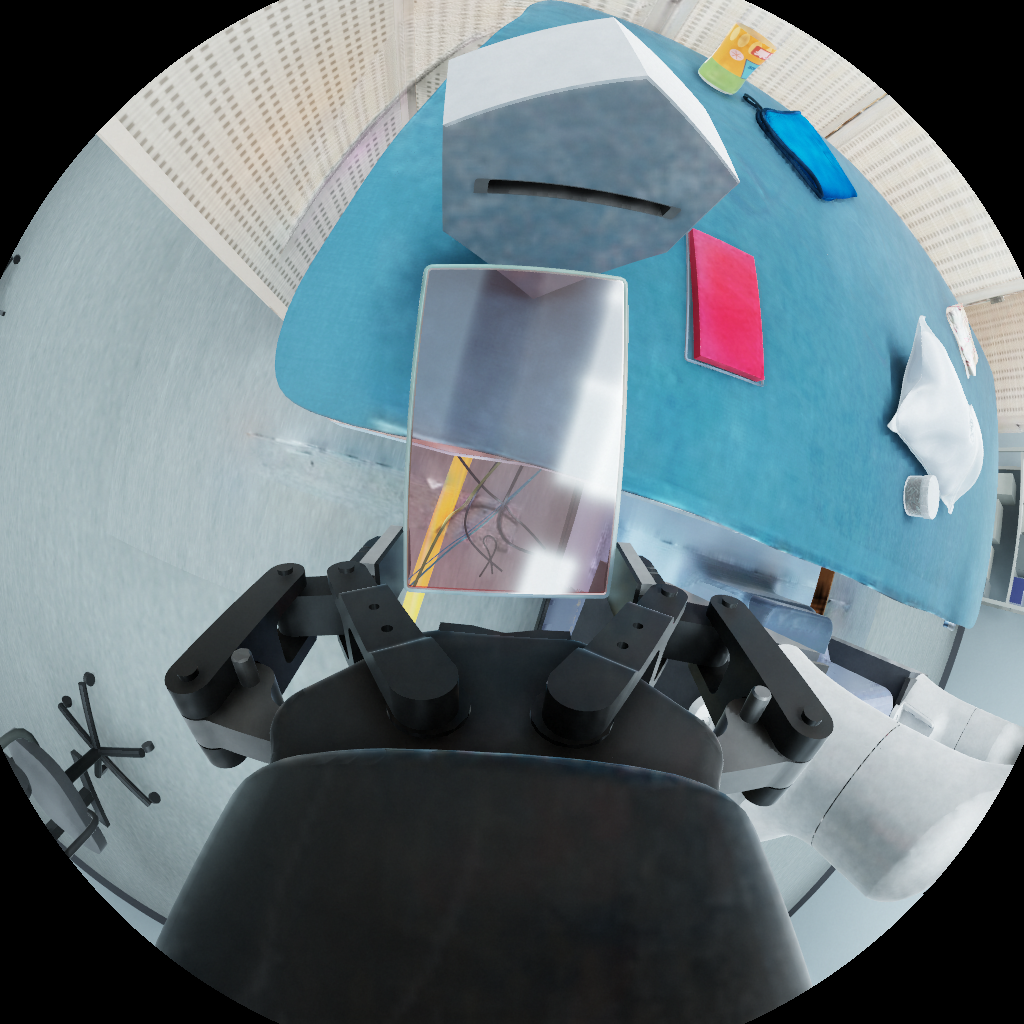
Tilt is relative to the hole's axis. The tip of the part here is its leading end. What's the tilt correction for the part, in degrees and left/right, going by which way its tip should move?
7° left
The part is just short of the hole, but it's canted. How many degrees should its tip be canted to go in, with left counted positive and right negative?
+7°
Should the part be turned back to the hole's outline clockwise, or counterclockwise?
clockwise
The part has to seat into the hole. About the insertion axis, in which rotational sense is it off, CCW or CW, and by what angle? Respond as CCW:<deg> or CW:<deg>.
CCW:9
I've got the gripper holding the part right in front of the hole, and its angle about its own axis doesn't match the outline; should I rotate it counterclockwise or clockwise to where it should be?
Rotate it 9° clockwise.
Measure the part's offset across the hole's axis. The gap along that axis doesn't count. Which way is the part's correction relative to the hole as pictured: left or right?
Right
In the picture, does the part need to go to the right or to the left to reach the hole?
It needs to go to the right.
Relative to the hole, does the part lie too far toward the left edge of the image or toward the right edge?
It lies too far toward the left edge.
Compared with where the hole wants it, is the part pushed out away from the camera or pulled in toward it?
Pulled in
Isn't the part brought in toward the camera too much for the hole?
Yes
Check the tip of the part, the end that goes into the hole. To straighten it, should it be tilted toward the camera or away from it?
Away from it
